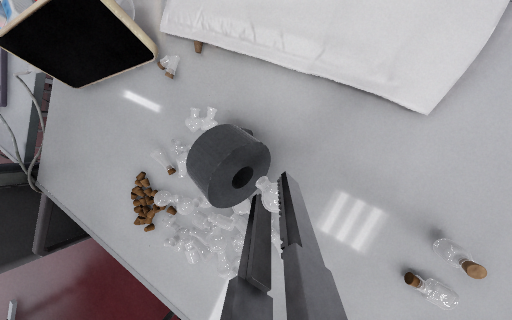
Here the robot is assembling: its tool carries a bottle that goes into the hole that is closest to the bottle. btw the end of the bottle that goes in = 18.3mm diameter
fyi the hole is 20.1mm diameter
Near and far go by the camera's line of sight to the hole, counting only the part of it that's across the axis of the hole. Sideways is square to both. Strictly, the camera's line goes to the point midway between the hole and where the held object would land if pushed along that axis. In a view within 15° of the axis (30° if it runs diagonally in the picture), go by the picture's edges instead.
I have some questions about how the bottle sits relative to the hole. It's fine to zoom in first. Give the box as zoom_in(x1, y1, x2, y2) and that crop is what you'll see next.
zoom_in(210, 110, 310, 210)
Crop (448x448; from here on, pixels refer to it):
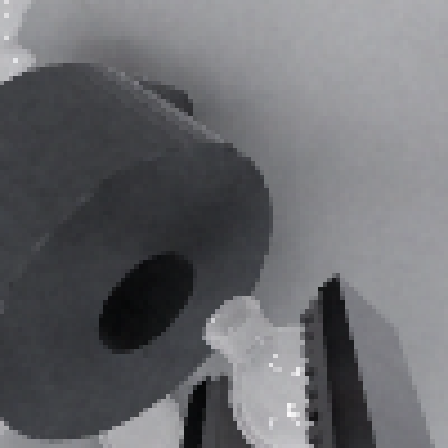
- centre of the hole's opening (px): [148, 303]
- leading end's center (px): [228, 318]
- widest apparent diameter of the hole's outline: 122 px
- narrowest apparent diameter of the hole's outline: 67 px
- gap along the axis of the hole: 15.0 mm
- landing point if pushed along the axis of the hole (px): [167, 266]
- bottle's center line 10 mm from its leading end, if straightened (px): [274, 358]
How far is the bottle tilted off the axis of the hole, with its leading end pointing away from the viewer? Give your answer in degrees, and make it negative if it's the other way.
1.6
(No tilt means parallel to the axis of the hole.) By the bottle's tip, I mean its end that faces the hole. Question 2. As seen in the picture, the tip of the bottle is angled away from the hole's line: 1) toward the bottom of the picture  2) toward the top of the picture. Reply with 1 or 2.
2
